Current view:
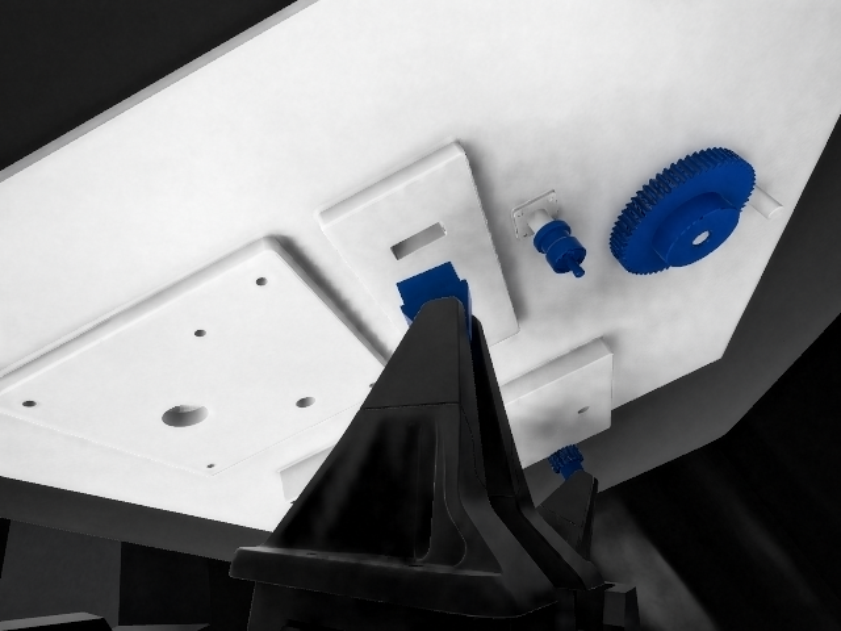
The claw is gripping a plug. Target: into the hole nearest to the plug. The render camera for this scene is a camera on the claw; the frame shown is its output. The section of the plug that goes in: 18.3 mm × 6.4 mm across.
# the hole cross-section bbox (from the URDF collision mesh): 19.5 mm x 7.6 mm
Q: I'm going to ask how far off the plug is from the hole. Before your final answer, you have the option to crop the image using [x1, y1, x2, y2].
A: [320, 170, 480, 330]
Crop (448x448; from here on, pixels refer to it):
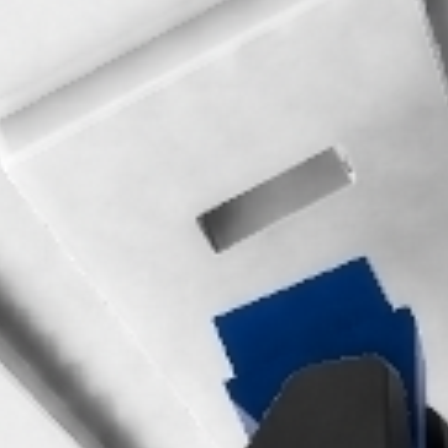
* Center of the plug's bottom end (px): x=294, y=303
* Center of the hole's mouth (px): x=277, y=200
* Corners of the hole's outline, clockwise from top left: x=195, y=218, x=339, y=143, x=356, y=183, x=217, y=254
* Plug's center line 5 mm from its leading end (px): x=309, y=336
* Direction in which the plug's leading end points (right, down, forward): [-0.32, -0.76, 0.56]
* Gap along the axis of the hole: 19 mm
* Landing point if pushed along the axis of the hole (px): x=240, y=193
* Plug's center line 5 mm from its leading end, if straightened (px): x=309, y=335

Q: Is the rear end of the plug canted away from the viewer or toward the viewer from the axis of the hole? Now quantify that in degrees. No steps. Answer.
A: 1° away

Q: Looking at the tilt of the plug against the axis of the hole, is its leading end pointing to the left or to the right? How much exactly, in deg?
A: 1° right

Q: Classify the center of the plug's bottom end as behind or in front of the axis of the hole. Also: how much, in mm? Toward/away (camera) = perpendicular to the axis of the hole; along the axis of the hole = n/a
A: 4 mm in front

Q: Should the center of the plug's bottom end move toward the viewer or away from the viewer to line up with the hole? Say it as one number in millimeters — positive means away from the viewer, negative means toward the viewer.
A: 4

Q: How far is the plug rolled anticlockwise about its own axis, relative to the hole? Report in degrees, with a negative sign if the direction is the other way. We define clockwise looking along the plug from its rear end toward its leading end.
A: -6
